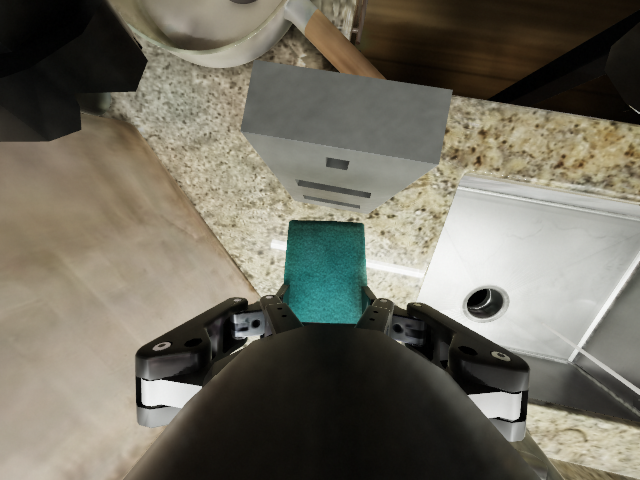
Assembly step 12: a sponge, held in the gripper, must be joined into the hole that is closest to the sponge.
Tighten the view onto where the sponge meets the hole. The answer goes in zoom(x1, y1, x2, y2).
zoom(240, 140, 430, 330)
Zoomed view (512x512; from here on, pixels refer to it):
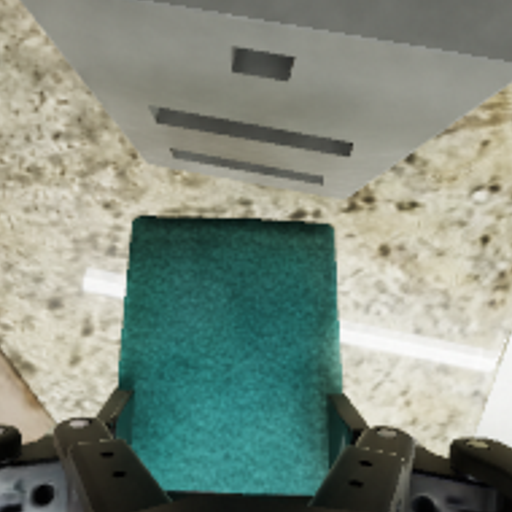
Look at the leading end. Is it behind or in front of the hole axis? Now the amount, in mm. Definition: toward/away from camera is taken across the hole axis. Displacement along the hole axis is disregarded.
Unclear from this view: somewhere between 2.0 mm in front and 13.0 mm behind. I'd look again from closer, or from another side.
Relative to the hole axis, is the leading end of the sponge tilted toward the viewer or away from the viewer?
Away
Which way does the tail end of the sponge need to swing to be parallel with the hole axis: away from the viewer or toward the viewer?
Away
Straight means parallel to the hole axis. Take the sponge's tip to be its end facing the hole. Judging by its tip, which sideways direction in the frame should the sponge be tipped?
Right
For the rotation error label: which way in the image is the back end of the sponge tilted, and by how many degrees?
Right, 9°
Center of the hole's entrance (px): [253, 132]
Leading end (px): [235, 225]
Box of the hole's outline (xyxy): [148, 107, 352, 157]
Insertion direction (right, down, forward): [0.19, -0.98, 0.01]
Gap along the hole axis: 34.1 mm
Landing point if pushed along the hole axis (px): [252, 132]
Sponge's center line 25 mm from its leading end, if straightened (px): [222, 293]
